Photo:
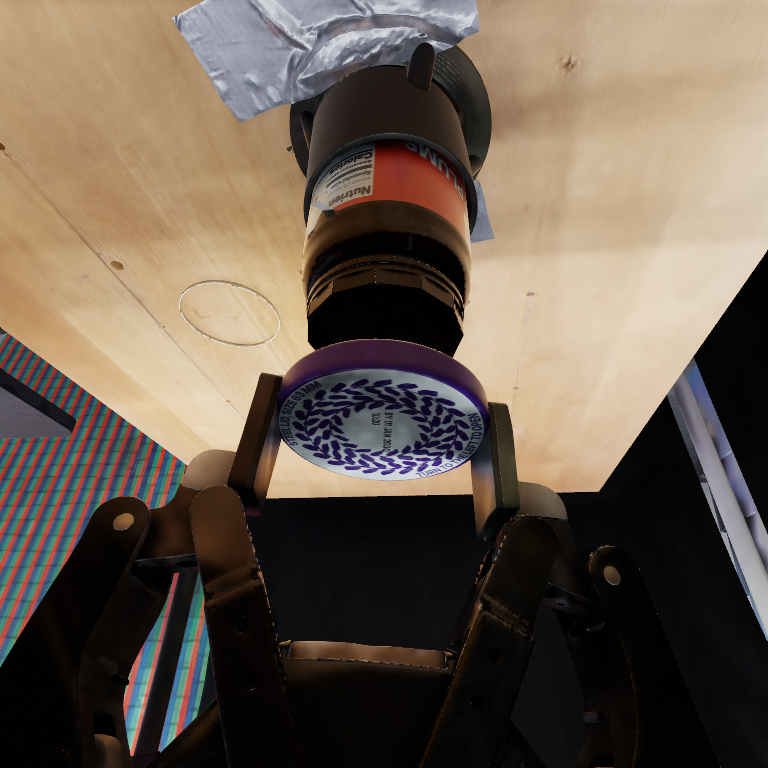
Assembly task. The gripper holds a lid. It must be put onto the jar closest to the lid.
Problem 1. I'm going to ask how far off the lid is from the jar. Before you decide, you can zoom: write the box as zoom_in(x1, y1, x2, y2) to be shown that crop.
zoom_in(190, 120, 590, 520)
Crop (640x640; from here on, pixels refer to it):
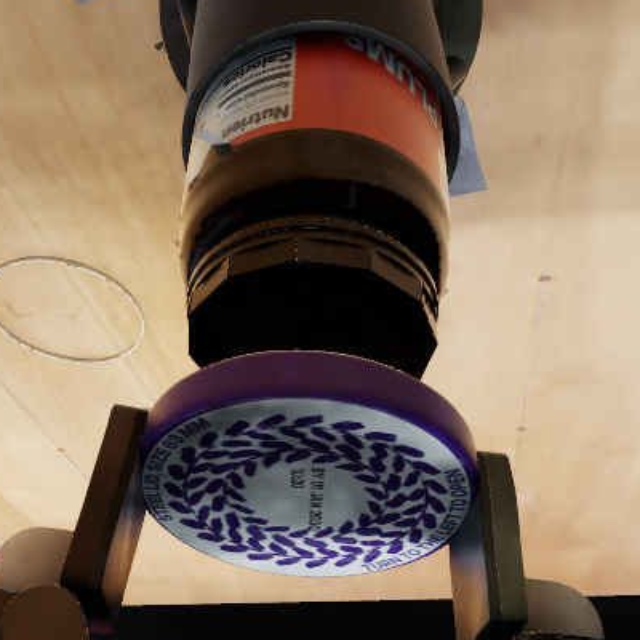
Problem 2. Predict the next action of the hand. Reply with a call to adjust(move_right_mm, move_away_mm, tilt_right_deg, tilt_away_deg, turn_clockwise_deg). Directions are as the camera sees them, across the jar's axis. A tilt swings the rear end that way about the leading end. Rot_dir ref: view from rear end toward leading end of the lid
adjust(-0.2, 10.0, 2, 5, 0)
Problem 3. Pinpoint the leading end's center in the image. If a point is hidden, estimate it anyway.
(308, 460)
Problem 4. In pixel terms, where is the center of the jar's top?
(311, 349)
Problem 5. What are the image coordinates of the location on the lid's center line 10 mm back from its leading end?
(305, 503)
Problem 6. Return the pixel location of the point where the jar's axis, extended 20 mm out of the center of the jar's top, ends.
(308, 420)
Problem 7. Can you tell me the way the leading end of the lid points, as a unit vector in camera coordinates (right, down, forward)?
[0.06, -0.79, 0.60]
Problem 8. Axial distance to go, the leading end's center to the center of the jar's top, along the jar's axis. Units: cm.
3.58 cm
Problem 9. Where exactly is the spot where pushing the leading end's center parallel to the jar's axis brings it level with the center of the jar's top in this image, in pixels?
(313, 322)
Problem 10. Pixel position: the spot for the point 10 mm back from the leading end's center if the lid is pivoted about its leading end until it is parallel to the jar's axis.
(306, 505)
